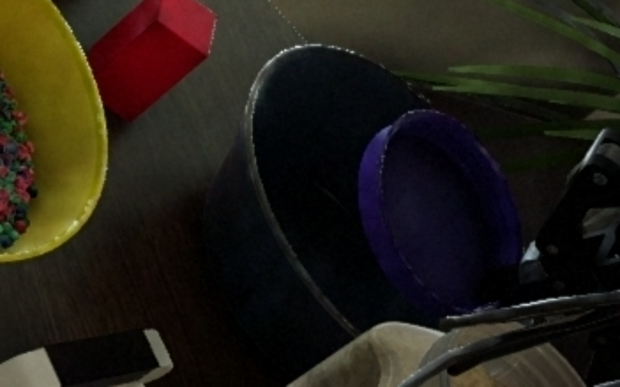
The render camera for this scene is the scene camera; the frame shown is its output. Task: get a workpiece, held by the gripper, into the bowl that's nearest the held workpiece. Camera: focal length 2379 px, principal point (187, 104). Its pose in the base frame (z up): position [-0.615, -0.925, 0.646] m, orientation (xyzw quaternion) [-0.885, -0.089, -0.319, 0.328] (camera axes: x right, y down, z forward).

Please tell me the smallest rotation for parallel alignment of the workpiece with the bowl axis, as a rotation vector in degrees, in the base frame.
[-11, -5, 0]
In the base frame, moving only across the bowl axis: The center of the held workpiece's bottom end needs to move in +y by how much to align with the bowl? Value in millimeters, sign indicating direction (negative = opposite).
10.7
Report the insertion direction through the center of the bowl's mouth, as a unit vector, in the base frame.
[0.00, 0.00, -1.00]
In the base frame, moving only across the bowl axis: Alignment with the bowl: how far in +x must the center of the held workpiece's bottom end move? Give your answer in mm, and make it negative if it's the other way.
-7.0
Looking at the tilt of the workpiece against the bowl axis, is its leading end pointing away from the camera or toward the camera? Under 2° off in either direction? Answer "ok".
away
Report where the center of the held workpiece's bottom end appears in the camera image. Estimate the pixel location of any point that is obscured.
(426, 222)
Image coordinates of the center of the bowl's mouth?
(394, 211)
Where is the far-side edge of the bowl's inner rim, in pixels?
(473, 154)
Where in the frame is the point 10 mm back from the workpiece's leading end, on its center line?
(443, 215)
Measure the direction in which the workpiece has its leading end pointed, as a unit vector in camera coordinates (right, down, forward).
[-0.68, 0.33, 0.65]
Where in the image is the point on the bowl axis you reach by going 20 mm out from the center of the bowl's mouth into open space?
(424, 188)
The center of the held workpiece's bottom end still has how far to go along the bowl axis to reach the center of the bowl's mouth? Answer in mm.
12.0 mm
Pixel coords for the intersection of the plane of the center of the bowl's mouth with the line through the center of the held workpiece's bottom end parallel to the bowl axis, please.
(408, 235)
